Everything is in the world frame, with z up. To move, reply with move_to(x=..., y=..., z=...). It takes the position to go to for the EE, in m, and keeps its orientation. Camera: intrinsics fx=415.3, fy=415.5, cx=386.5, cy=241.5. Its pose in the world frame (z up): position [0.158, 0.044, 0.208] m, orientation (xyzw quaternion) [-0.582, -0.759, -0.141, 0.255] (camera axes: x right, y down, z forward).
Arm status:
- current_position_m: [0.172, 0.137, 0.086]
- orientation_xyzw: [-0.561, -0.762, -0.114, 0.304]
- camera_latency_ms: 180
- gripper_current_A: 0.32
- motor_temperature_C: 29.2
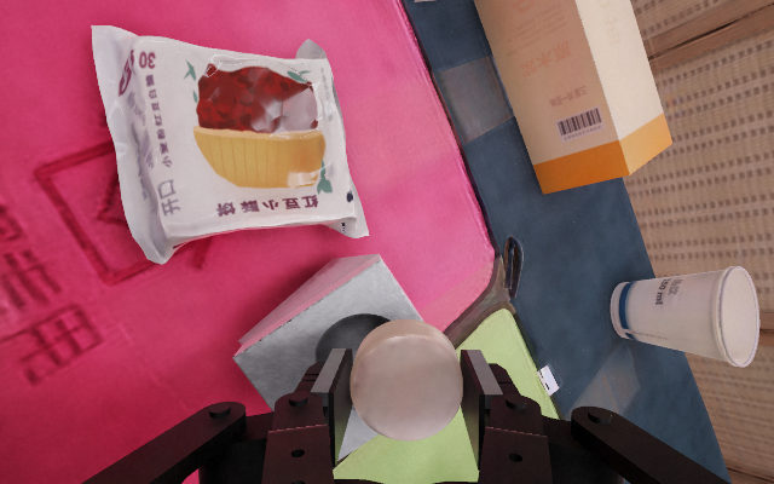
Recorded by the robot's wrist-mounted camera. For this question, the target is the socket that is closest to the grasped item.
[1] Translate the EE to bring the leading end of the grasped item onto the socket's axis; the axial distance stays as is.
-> move_to(x=0.178, y=0.124, z=0.078)

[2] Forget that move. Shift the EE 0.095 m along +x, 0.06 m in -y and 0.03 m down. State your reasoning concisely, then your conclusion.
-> Now at [0.172, 0.137, 0.086]
Move by [0.095, -0.060, -0.030]
x: 0.172 + 0.095 = 0.267
y: 0.137 - 0.060 = 0.077
z: 0.086 - 0.030 = 0.056
Answer: move_to(x=0.267, y=0.077, z=0.056)
